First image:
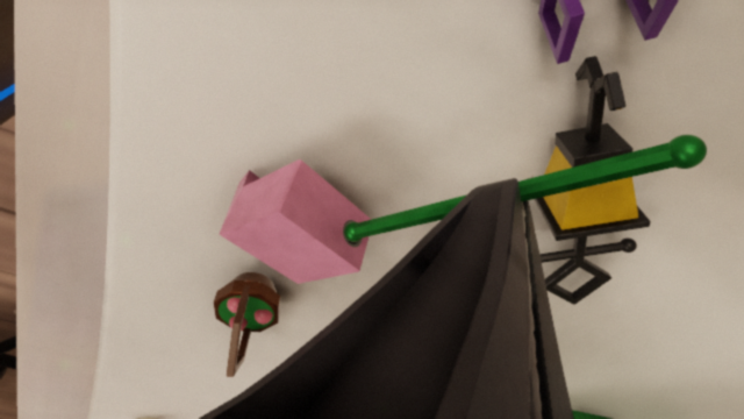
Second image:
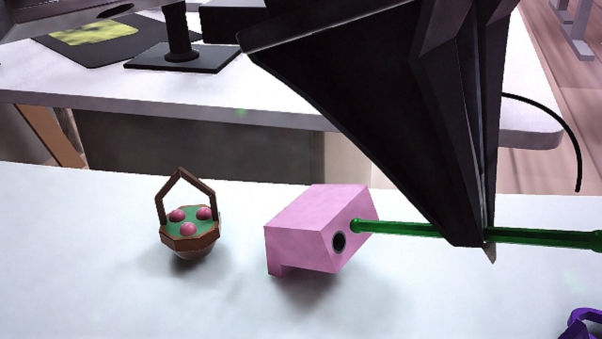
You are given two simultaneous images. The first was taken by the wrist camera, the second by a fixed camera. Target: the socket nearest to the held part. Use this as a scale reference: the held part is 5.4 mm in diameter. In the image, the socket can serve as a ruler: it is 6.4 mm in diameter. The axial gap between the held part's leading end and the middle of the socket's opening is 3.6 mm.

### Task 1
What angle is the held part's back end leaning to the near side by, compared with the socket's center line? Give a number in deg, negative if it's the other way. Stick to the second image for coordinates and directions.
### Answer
1

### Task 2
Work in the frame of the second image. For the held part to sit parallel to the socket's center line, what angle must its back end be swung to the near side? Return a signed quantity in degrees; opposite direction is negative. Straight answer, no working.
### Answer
-1

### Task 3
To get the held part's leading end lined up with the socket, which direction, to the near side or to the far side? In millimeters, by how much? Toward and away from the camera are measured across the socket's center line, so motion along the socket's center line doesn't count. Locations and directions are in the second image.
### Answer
Near side, 1.5 mm

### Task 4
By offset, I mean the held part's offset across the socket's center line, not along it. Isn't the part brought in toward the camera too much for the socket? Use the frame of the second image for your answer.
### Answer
No
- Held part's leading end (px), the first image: (346, 233)
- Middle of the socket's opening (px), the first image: (352, 233)
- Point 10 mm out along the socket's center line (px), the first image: (379, 226)
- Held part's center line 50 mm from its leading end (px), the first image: (528, 189)
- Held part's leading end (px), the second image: (351, 225)
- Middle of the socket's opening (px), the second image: (339, 242)
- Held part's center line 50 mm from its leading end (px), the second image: (493, 234)
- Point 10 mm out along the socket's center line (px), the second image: (362, 244)
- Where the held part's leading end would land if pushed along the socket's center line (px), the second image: (343, 224)
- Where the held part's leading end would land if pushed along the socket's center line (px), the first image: (337, 236)
